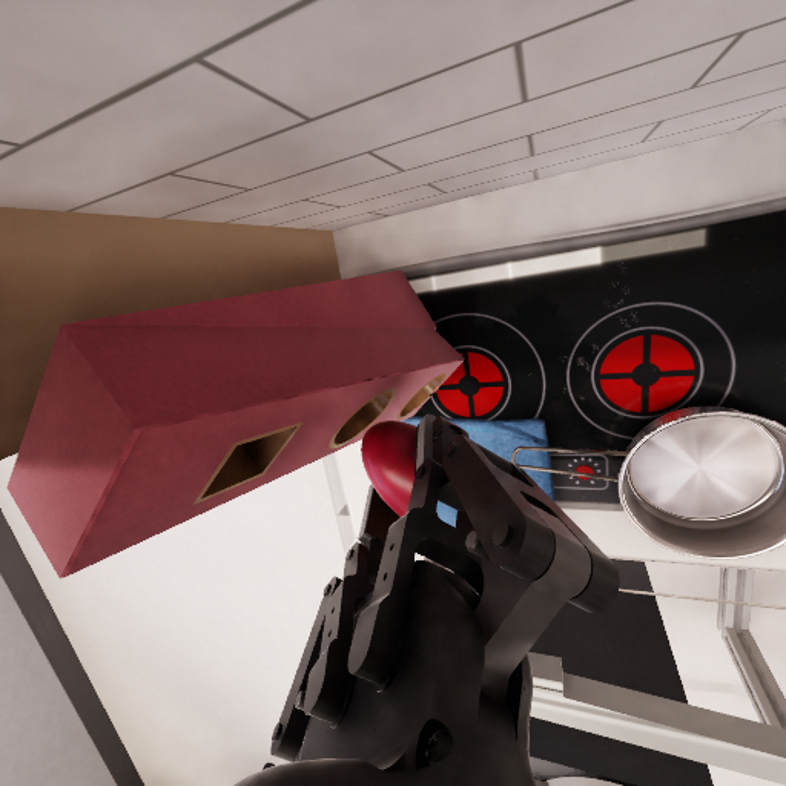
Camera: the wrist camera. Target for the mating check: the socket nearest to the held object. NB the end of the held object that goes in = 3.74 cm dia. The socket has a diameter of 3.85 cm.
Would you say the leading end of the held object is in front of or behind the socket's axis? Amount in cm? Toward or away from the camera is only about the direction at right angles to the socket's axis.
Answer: Can't tell exactly from this view: somewhere between 1.80 cm in front and 0.30 cm in front. A closer look or another angle would help.
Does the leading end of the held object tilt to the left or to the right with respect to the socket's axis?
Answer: left
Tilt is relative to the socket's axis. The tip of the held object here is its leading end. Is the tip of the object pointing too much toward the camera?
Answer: Yes
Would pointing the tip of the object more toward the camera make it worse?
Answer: Yes
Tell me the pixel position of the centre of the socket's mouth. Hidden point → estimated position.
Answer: (363, 418)
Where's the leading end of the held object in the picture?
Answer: (367, 429)
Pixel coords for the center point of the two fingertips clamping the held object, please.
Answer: (414, 466)
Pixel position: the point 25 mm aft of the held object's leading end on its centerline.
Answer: (407, 465)
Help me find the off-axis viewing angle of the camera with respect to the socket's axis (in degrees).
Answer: 77°
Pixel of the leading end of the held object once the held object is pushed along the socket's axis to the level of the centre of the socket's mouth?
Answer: (356, 417)
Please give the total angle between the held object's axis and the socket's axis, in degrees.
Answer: 10°
